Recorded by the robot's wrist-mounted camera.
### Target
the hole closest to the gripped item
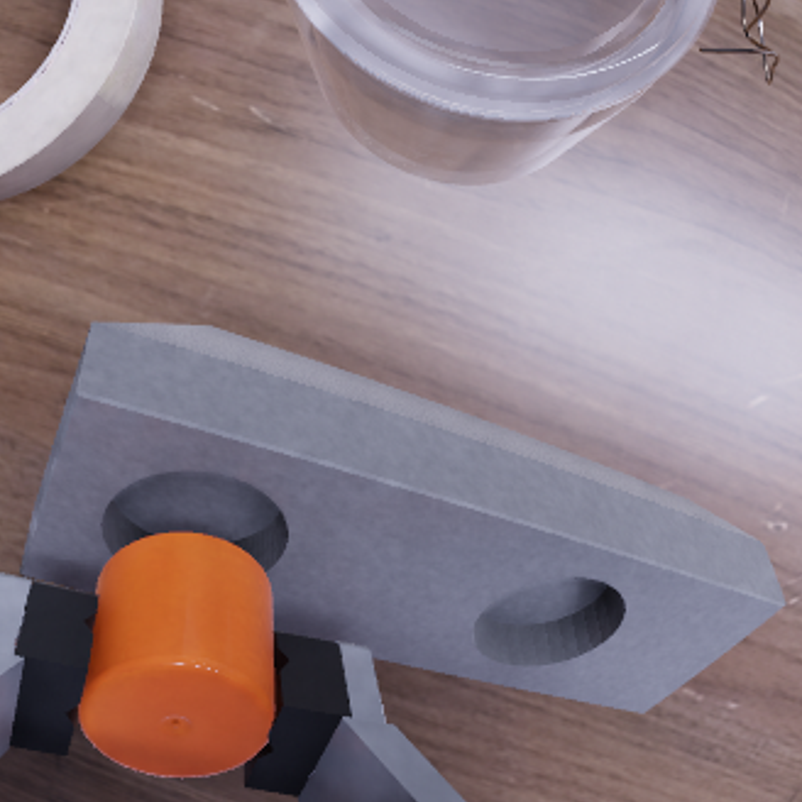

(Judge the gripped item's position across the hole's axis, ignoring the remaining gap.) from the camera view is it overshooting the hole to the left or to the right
to the left

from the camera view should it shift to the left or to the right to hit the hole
to the right

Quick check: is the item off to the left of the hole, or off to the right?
It's off to the left.

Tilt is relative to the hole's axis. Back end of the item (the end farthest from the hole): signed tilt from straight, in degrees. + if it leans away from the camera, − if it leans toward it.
-10°

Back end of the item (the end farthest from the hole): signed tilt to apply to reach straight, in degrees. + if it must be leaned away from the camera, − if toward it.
10°

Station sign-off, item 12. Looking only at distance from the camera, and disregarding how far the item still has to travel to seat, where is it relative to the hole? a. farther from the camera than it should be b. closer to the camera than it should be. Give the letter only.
b

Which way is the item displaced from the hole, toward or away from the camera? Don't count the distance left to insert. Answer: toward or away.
toward

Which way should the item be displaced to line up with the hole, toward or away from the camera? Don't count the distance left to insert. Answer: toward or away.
away
